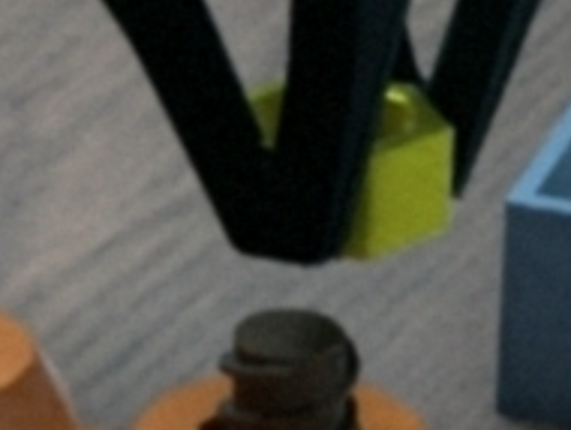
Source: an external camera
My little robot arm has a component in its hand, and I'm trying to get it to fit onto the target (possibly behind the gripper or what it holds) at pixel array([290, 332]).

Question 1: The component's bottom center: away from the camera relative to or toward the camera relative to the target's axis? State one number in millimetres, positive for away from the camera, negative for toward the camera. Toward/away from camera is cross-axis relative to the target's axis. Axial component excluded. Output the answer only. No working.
3.3
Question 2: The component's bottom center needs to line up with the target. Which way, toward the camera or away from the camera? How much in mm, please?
3.3 mm toward
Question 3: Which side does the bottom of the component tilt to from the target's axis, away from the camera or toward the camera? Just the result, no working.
toward
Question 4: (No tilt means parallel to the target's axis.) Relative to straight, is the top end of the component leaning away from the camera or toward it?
It leans 5 degrees away from the camera.
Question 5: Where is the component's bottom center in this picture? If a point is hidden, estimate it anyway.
(330, 219)
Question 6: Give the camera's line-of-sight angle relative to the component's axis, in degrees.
68
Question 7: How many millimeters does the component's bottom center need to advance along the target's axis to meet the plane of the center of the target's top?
16.5 mm
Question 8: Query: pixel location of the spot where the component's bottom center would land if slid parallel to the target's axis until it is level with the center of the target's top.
(326, 323)
